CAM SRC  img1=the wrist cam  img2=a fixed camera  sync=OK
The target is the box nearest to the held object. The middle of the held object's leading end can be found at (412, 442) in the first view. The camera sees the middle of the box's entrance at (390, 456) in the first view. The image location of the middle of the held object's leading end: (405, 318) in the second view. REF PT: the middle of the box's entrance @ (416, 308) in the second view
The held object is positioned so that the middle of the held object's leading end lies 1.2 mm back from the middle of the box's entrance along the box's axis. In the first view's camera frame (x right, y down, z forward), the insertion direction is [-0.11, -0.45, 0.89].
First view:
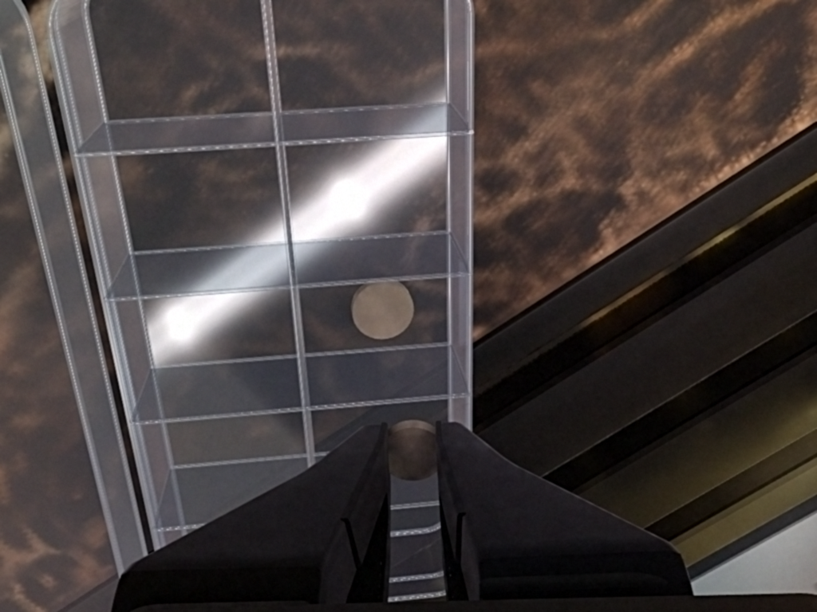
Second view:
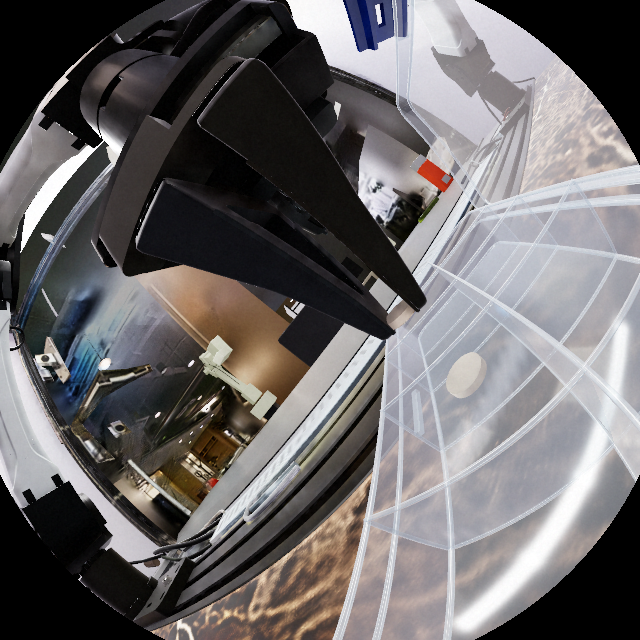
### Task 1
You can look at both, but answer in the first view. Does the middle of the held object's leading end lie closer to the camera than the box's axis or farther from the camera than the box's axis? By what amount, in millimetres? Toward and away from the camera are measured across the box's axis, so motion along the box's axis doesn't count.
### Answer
3 mm closer
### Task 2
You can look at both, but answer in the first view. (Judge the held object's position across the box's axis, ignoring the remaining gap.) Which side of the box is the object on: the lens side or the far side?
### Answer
the lens side
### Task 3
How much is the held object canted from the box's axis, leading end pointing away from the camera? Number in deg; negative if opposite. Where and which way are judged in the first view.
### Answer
2
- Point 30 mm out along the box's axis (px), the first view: (408, 569)
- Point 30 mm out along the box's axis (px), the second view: (343, 250)
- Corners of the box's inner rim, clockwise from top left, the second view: (438, 268), (455, 278), (386, 356), (387, 329)
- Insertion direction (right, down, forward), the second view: [0.79, 0.61, -0.03]
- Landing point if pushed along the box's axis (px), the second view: (408, 321)
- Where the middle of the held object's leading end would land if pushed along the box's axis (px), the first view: (411, 439)
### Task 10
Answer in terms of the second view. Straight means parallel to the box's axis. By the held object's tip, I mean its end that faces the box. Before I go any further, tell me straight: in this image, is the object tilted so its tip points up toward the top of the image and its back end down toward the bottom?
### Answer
No
